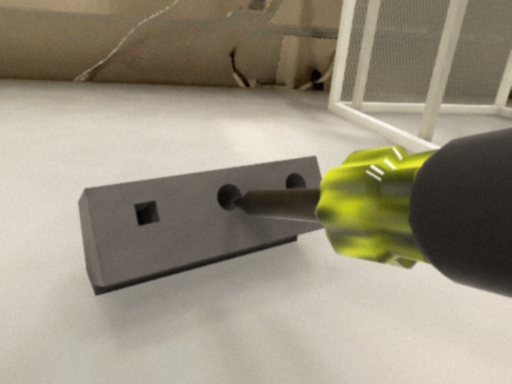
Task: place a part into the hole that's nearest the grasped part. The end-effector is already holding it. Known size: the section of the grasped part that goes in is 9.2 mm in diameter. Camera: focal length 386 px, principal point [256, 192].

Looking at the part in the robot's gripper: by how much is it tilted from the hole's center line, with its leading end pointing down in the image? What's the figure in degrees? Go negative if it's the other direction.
-10

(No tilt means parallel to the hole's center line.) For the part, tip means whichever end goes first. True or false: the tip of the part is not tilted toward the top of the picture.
False

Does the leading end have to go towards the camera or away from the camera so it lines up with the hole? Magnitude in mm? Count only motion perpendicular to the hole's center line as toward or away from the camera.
0.3 mm towards

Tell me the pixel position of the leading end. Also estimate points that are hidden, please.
[234, 202]

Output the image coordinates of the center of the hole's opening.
[229, 197]

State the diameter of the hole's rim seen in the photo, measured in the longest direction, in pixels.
28

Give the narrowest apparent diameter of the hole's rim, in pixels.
24

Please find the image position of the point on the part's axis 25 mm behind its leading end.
[268, 203]

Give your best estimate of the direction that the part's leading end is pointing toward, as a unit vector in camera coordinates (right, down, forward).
[-0.50, 0.01, 0.87]

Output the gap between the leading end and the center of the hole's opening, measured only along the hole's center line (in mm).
1.3

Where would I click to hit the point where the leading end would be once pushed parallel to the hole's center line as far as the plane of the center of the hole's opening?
[232, 202]

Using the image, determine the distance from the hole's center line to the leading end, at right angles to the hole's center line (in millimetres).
2.3
